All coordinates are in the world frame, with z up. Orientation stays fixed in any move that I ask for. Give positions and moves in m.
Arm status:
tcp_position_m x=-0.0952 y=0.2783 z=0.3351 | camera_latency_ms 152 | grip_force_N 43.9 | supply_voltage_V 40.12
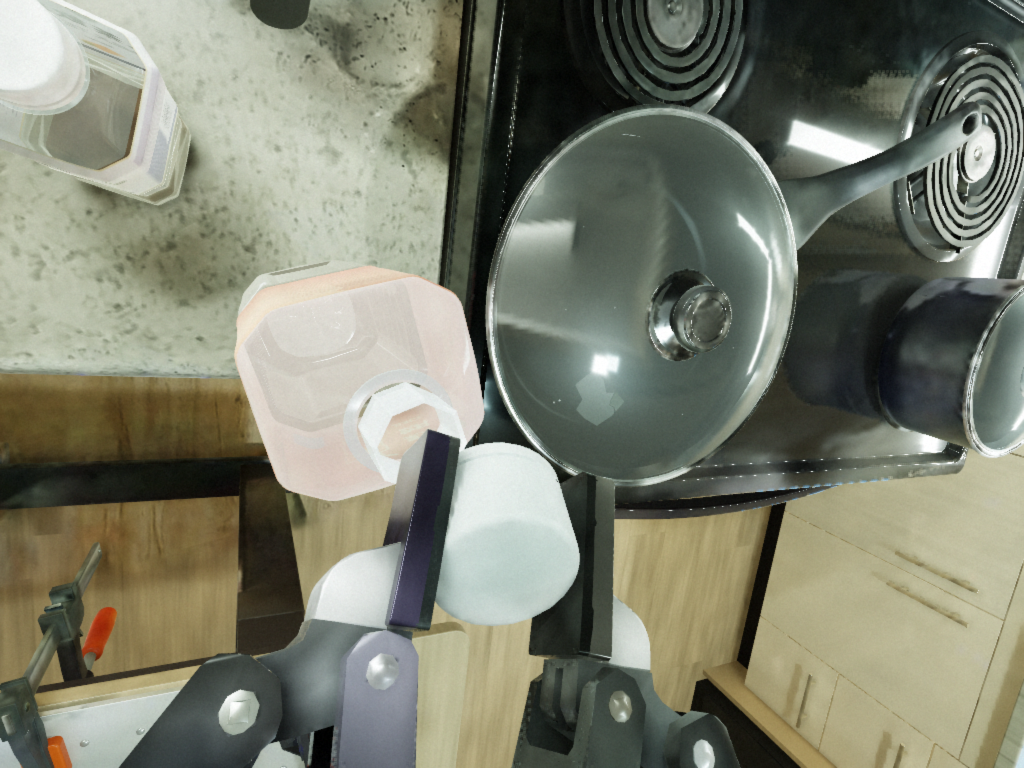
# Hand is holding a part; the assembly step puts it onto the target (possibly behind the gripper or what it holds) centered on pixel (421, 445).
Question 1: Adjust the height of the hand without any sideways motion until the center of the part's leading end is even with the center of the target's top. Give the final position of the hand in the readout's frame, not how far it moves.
x=-0.0952 y=0.2783 z=0.3043
